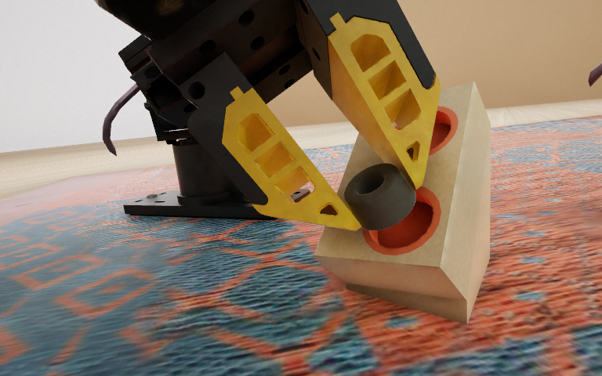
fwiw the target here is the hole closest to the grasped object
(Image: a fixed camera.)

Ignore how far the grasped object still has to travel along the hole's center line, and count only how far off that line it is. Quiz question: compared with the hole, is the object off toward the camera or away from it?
Away from it
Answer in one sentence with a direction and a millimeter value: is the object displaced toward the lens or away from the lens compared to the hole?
It is displaced 2 mm away from the lens.
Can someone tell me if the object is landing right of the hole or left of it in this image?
It's landing left of it.
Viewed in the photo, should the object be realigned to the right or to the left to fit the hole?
Right
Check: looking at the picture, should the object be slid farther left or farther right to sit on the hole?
Farther right
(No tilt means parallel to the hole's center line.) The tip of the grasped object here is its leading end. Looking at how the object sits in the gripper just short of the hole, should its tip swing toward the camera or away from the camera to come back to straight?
Its tip should swing 11° away from the camera.
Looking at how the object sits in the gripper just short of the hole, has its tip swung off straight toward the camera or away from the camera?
Its tip has swung 11° toward the camera.
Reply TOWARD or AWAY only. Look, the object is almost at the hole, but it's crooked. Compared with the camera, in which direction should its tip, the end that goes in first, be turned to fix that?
AWAY
